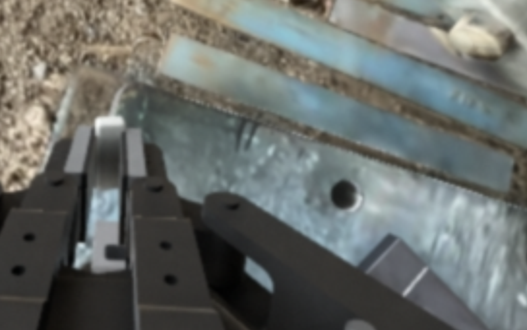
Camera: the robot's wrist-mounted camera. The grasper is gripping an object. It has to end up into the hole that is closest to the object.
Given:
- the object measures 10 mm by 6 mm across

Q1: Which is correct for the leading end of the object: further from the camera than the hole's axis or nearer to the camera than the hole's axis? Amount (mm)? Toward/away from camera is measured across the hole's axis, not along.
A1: 5.9 mm further
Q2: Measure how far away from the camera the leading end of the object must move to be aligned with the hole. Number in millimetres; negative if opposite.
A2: -5.9
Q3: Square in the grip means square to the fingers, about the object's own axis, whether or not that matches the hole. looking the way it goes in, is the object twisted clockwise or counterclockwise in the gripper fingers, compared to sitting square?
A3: counterclockwise
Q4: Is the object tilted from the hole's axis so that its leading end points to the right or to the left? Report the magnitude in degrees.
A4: 0°
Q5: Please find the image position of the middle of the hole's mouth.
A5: [120, 252]
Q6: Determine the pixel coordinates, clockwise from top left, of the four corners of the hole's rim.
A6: [105, 244], [134, 246], [134, 260], [105, 259]
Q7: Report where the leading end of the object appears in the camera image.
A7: [107, 186]
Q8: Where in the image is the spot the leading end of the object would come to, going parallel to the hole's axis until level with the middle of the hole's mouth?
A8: [105, 239]
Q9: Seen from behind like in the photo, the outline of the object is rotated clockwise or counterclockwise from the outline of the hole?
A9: counterclockwise
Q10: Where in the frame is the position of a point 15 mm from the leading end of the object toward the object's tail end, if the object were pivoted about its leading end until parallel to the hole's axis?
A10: [109, 151]
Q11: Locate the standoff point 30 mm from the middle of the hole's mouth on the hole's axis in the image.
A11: [124, 188]
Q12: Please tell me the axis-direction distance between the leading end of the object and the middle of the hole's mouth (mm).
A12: 25.7
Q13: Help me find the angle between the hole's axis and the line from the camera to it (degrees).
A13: 44
